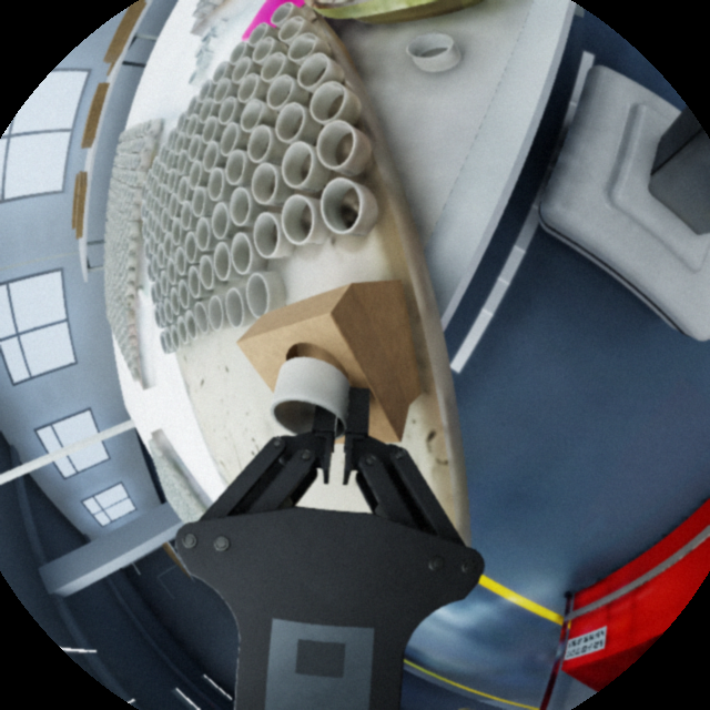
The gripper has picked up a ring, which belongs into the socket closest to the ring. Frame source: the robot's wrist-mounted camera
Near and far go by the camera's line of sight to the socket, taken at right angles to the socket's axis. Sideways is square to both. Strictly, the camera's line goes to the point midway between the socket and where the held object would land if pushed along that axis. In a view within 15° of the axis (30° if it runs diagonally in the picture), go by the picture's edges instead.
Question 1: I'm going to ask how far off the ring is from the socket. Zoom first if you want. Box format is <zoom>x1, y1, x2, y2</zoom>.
<zoom>240, 300, 380, 440</zoom>
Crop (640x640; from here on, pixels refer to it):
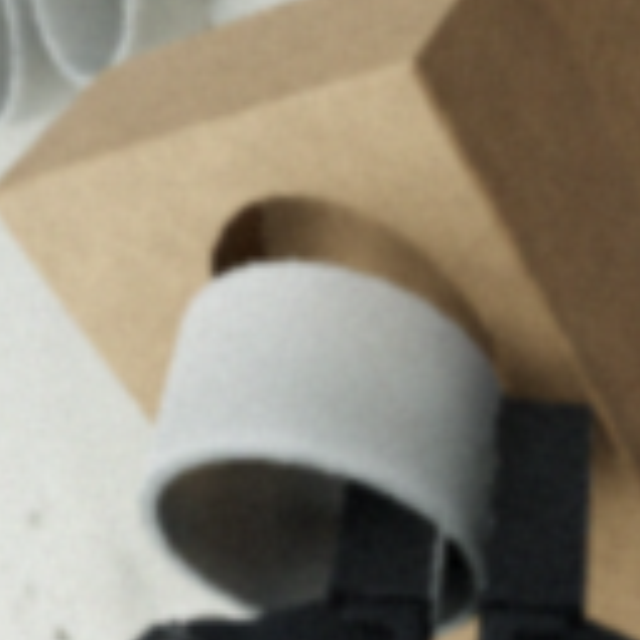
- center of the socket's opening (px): x=356, y=348
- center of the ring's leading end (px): x=345, y=382
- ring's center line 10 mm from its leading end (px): x=330, y=478
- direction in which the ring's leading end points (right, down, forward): [0.05, -0.76, 0.65]
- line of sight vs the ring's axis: 56°
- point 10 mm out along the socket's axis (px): x=314, y=424
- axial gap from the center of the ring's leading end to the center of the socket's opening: 5.5 mm
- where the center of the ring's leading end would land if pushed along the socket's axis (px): x=368, y=341

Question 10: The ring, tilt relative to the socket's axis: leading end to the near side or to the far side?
near side

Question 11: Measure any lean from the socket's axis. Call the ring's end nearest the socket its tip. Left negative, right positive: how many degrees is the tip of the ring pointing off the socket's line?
-16°

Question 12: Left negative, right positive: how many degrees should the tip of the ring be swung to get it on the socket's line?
16°

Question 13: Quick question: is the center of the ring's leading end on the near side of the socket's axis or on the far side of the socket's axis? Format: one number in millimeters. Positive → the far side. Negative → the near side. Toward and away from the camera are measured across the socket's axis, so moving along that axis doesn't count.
-1.7

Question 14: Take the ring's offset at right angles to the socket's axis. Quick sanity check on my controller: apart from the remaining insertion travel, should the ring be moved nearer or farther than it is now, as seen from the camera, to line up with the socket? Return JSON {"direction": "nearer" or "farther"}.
{"direction": "farther"}
